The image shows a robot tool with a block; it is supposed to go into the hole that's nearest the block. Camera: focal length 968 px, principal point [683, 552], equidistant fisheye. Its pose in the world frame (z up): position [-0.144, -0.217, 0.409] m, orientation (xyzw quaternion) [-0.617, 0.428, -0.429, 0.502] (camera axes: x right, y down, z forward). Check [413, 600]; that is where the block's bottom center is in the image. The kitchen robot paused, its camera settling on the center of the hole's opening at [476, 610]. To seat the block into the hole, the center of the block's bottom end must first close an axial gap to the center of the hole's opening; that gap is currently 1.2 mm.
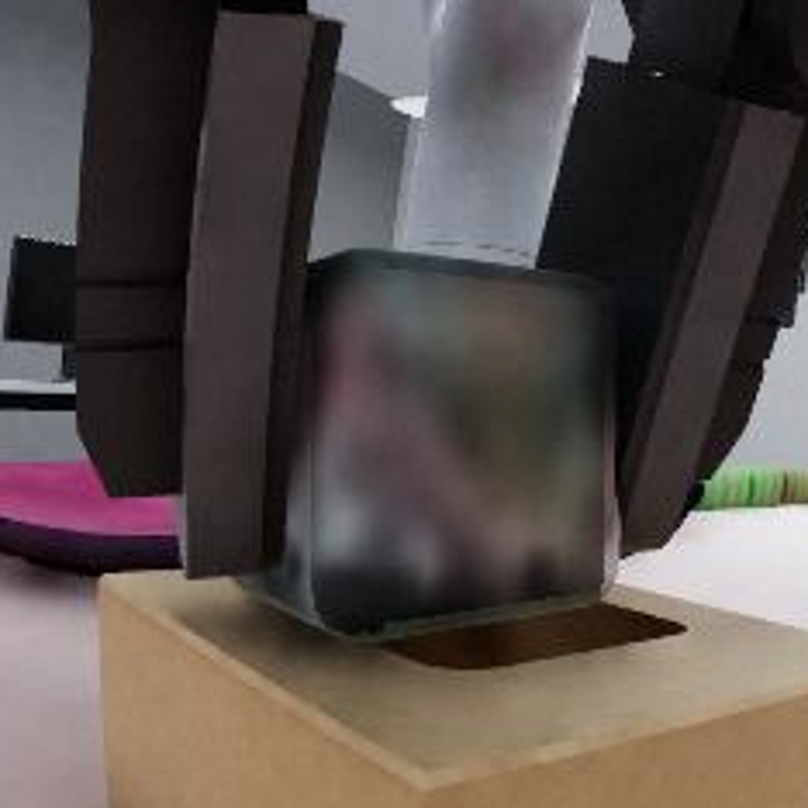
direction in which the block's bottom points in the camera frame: [-0.03, 0.99, 0.14]
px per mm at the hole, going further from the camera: 2.5
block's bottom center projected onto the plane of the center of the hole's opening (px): [413, 616]
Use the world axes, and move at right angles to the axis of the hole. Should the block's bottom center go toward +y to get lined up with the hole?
no
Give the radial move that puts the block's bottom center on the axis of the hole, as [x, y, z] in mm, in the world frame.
[5.6, -2.8, 0.0]
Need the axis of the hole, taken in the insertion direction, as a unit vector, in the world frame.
[0.00, 0.00, -1.00]
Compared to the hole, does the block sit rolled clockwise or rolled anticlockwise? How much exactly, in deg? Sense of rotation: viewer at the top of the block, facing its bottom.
5 degrees clockwise
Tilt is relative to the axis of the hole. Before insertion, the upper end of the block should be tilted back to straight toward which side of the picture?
Right
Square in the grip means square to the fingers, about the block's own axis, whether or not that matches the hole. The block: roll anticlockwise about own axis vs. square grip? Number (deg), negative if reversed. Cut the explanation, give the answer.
11
